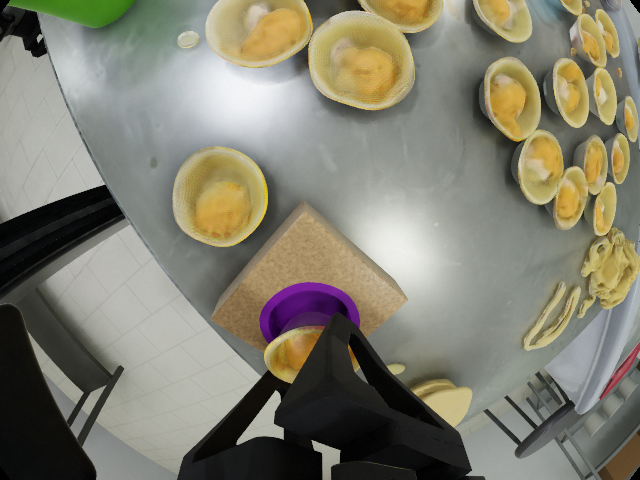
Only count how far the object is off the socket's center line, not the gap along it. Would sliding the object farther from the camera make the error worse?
Yes

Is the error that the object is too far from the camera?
Yes

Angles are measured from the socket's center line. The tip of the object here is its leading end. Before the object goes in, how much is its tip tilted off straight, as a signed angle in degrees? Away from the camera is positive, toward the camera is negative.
-5°

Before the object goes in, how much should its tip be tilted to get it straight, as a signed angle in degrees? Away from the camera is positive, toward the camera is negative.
+5°

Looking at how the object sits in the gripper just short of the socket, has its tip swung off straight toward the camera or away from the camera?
Its tip has swung 5° toward the camera.
